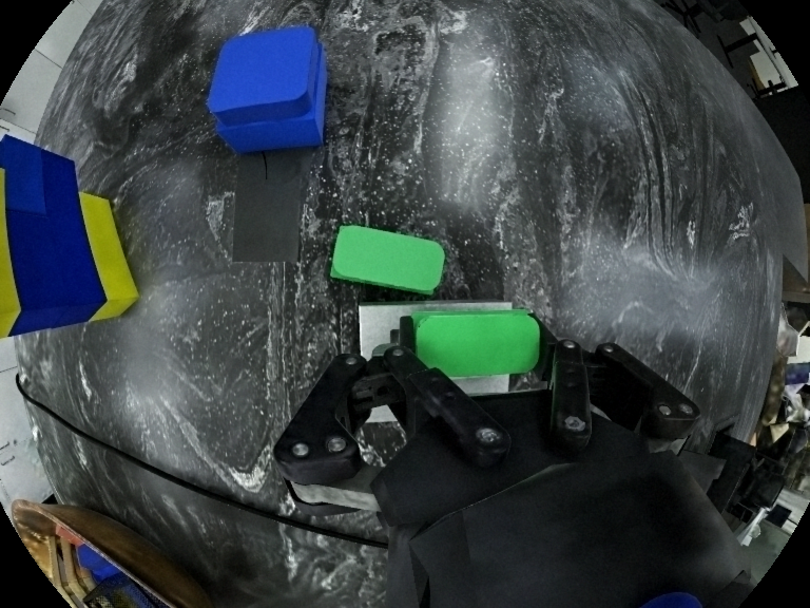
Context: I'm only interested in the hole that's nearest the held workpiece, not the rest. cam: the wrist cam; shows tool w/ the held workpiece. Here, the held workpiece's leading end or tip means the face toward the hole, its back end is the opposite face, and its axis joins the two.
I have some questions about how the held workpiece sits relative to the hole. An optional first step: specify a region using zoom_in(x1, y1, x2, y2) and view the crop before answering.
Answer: zoom_in(350, 200, 610, 460)
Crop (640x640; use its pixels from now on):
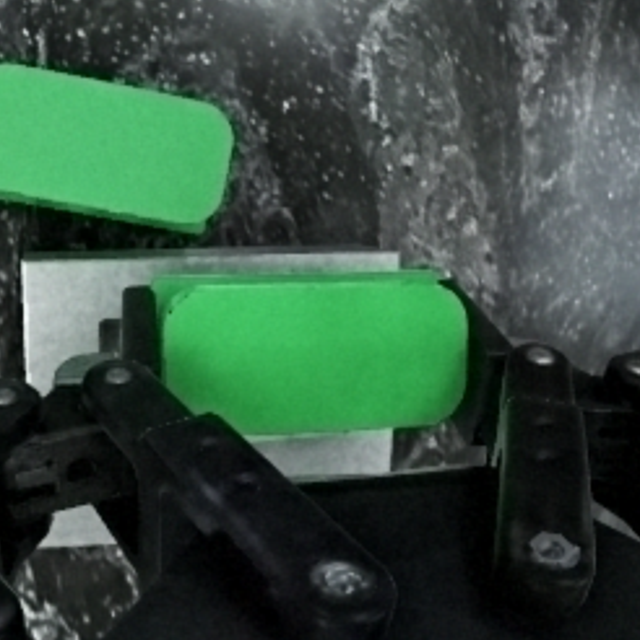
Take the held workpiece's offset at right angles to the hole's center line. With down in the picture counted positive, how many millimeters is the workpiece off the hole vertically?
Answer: -11.2 mm
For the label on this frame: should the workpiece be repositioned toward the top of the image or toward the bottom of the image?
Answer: Bottom
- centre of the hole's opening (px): (233, 380)
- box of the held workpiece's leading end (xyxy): [150, 270, 411, 408]
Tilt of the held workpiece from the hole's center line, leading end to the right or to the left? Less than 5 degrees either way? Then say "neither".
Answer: right
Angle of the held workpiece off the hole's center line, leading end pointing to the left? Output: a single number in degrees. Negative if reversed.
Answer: -8
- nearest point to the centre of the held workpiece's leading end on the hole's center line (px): (241, 387)
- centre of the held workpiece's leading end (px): (285, 339)
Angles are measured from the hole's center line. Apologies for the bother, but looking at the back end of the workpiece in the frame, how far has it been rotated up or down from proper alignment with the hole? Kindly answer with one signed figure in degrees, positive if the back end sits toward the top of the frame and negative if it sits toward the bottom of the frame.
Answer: +5°
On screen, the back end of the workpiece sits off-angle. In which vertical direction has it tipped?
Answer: Up
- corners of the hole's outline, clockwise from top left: (98, 319), (357, 307), (352, 432), (102, 452)
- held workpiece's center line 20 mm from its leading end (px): (302, 349)
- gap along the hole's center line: 7.3 mm
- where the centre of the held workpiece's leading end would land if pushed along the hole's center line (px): (276, 333)
